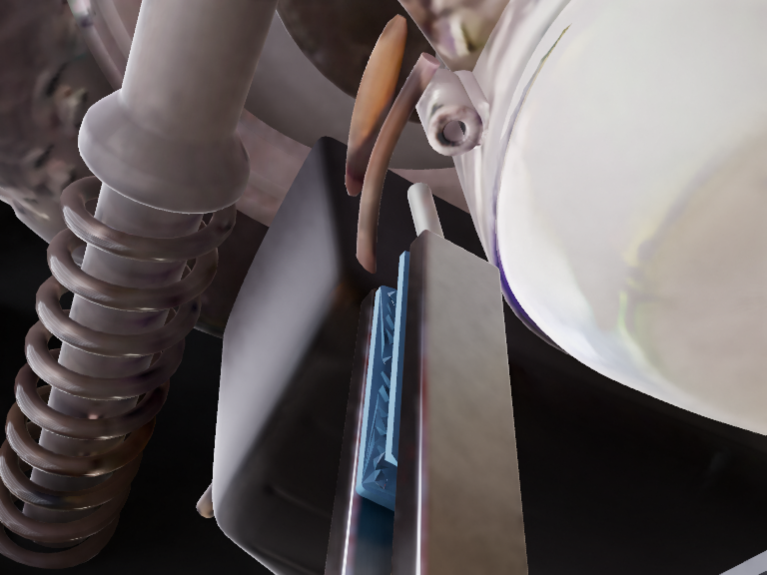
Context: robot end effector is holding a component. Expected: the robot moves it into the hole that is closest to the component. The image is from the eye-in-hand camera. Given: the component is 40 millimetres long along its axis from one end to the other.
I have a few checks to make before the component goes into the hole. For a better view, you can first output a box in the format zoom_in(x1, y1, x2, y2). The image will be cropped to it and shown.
zoom_in(310, 70, 480, 240)
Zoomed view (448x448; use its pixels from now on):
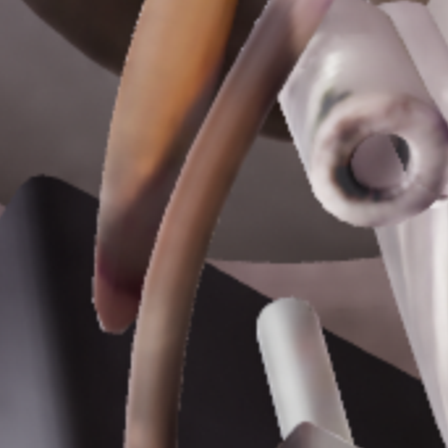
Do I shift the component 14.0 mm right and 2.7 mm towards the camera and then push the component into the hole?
Not yet. Tilt the component's rear end 7.1° towards the camera, pivoting on its leading end. Then make that move, and slide it straight in.
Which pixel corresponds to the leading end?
(285, 318)
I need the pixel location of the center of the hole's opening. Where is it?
(383, 164)
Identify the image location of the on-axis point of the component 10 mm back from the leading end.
(303, 386)
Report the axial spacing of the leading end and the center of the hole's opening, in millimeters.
16.0
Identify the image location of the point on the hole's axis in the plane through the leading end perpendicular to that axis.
(416, 244)
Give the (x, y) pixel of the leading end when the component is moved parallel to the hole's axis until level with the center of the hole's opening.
(260, 236)
